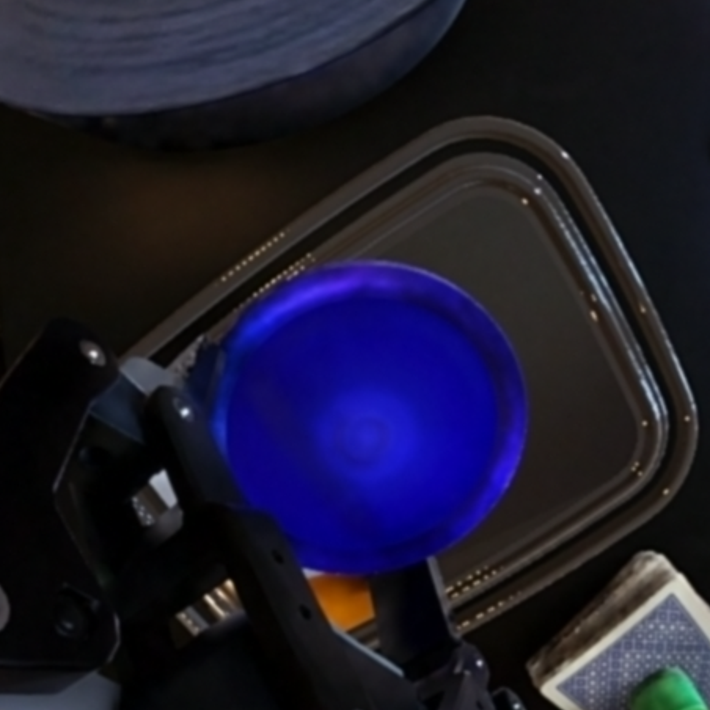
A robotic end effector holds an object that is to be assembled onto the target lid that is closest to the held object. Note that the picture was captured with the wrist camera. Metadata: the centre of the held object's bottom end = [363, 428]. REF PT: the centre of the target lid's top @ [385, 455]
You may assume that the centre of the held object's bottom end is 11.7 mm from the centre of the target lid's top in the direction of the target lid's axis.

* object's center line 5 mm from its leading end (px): [365, 436]
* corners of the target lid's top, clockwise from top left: [90, 451], [503, 156], [663, 455], [287, 675]
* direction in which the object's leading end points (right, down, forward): [-0.06, -0.42, 0.91]
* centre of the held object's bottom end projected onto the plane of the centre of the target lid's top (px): [362, 416]

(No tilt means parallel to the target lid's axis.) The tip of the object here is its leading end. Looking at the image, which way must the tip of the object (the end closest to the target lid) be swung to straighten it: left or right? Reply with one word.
right

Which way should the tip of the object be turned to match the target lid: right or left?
Right

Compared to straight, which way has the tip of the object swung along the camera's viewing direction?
Toward the camera

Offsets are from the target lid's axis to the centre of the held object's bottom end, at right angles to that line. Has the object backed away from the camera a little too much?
No

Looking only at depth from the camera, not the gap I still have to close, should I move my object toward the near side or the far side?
Toward the far side.
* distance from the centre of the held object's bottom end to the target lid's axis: 14 mm
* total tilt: 9°
